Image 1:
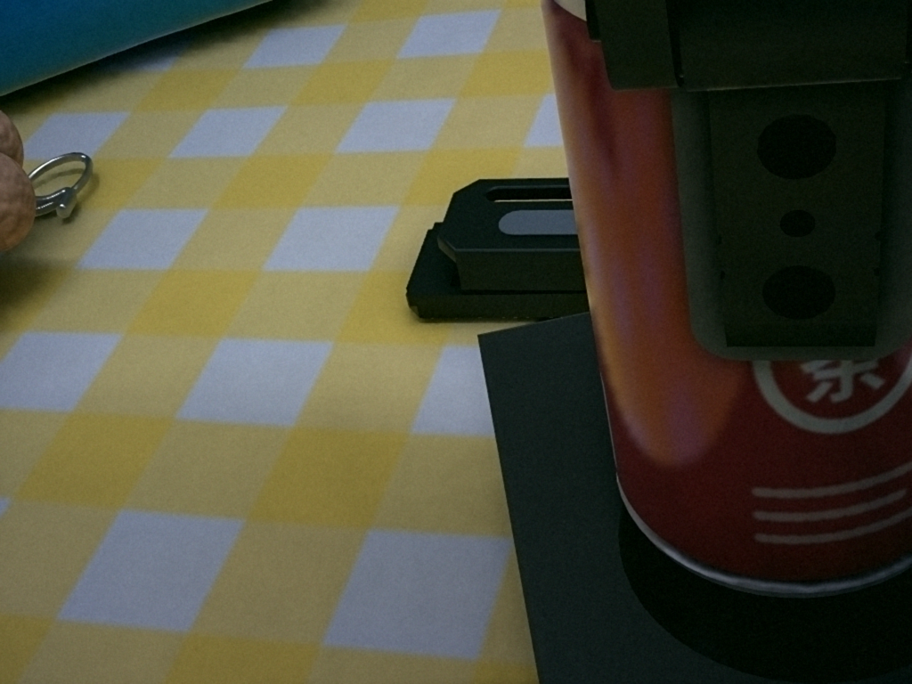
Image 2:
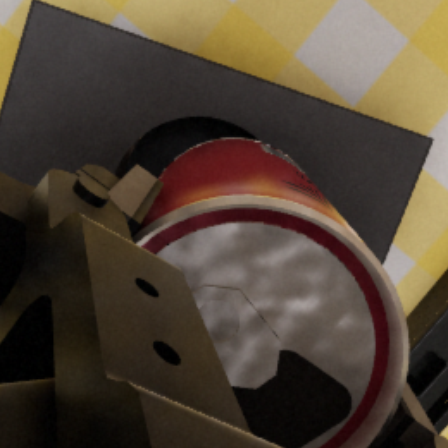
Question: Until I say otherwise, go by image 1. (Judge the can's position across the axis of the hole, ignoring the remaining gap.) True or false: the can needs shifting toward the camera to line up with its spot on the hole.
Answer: True
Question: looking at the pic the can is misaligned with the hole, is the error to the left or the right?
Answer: to the left
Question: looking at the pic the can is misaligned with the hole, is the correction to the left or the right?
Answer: to the right
